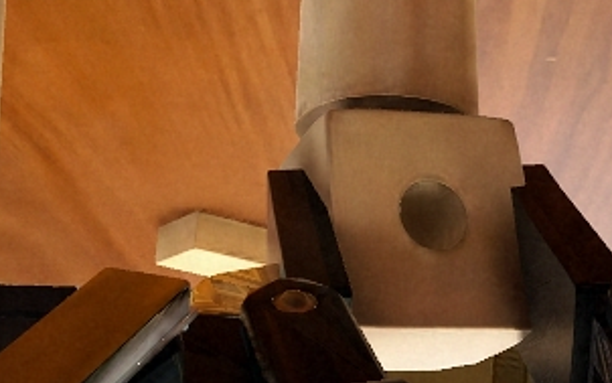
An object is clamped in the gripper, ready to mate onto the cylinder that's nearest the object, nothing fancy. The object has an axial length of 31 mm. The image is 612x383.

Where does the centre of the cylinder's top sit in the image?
[386, 133]
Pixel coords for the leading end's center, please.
[386, 146]
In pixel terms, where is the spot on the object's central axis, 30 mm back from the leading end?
[406, 349]
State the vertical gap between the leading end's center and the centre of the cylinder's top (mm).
3 mm
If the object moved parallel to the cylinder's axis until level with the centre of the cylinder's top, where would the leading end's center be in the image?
[386, 125]
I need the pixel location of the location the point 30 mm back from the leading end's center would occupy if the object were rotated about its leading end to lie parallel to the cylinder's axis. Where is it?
[387, 349]
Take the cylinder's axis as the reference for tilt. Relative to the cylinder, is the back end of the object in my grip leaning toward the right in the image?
Yes
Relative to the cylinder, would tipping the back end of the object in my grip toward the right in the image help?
No
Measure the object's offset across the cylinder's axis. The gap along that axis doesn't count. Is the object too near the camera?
Yes
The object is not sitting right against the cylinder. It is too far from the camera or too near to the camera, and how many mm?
Too near to the camera, by 3 mm.
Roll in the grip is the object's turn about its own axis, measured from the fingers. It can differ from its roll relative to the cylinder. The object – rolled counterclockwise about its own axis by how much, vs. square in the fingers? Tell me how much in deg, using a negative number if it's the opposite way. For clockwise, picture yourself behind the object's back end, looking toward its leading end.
-12
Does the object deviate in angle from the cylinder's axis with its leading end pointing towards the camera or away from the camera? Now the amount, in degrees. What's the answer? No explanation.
towards, 1 deg
